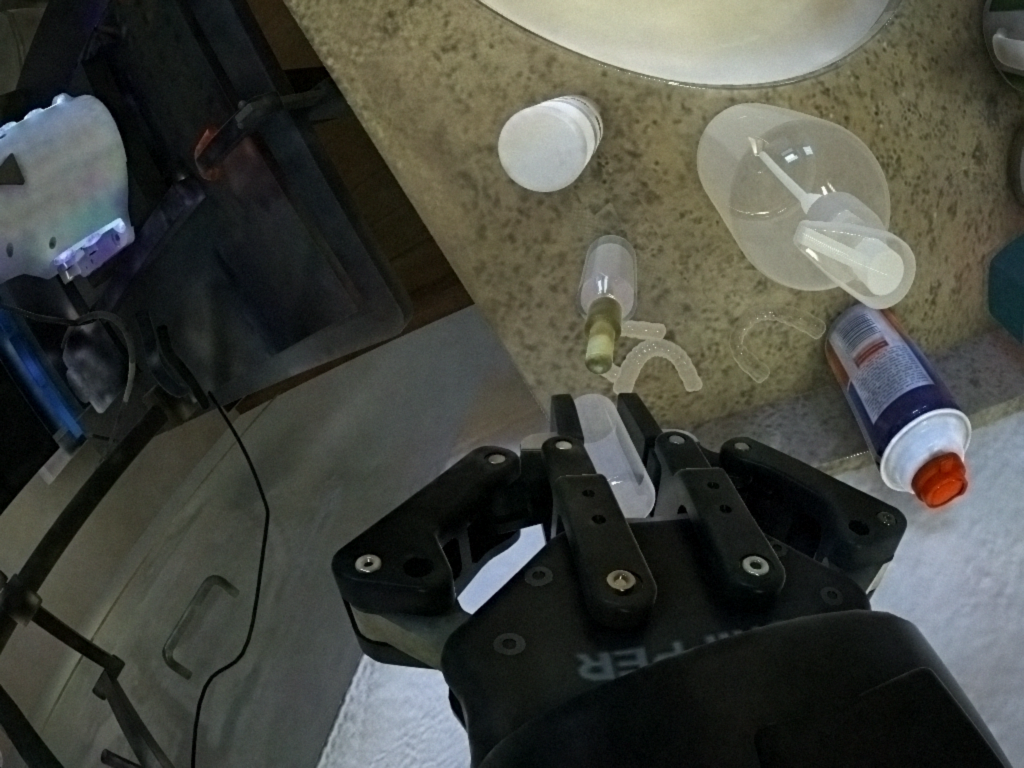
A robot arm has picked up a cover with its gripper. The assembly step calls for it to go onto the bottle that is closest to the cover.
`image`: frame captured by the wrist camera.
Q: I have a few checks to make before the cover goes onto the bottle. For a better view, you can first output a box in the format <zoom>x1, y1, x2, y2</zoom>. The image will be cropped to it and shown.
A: <zoom>500, 340, 690, 530</zoom>
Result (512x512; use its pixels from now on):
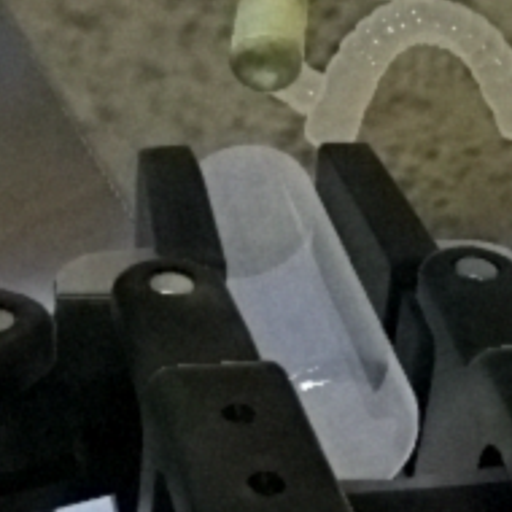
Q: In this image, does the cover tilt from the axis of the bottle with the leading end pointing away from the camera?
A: Yes
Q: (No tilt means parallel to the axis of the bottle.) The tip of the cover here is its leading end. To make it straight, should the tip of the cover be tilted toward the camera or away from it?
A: The tip should be tilted 17° toward the camera.
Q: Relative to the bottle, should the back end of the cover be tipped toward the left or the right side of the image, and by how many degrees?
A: Toward the left side, 14 degrees
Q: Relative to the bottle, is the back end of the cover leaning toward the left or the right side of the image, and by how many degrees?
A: Toward the right side, 14 degrees
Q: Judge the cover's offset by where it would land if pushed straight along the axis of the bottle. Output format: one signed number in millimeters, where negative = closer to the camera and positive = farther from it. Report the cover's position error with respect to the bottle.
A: 1.7
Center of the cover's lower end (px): (243, 212)
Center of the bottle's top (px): (265, 65)
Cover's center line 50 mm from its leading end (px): (321, 416)
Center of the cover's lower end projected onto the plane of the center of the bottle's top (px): (264, 74)
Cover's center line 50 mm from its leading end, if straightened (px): (192, 499)
